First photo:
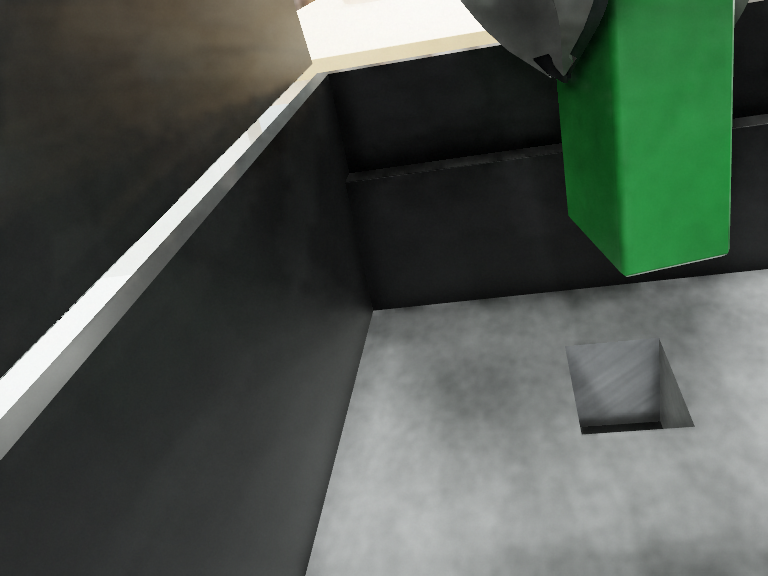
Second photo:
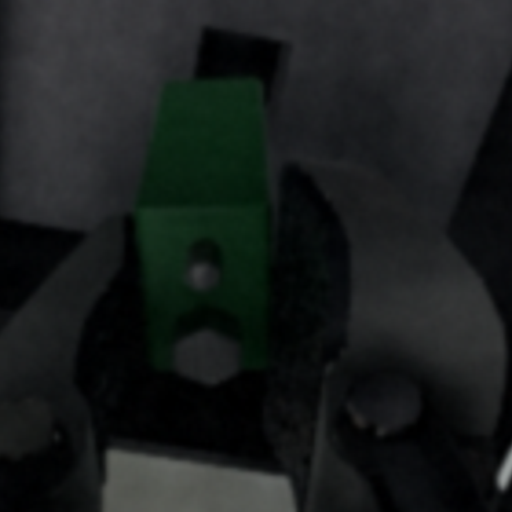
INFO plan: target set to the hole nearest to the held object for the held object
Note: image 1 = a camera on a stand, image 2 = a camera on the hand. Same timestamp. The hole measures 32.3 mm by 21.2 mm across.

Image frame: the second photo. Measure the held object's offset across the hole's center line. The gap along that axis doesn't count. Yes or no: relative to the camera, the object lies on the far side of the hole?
No
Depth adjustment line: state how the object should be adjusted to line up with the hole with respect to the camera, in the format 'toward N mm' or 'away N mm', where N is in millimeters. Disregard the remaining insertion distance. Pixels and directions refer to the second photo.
away 2.7 mm
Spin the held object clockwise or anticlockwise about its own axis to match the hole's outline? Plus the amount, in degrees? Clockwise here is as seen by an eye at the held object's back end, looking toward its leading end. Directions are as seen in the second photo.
12° clockwise
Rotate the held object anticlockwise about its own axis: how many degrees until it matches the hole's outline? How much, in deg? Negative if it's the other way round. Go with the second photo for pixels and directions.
-12
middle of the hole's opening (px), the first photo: (623, 382)
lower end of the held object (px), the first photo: (641, 236)
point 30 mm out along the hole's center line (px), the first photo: (617, 255)
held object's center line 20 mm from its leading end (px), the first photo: (637, 132)
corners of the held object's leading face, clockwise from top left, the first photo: (566, 219), (657, 199), (733, 257), (623, 281)
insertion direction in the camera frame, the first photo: [0.18, 0.88, 0.45]
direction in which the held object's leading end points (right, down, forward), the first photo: [0.19, 0.87, 0.45]
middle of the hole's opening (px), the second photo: (234, 100)
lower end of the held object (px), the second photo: (213, 150)
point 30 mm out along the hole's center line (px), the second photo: (232, 154)
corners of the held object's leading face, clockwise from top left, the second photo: (160, 78), (262, 75), (261, 216), (170, 217)
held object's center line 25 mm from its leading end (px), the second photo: (210, 211)
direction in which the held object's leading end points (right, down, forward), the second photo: [0.03, -0.54, 0.84]
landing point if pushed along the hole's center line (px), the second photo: (218, 89)
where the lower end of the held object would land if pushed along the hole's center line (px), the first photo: (646, 386)
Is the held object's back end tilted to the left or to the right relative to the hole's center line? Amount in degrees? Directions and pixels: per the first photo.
1° left
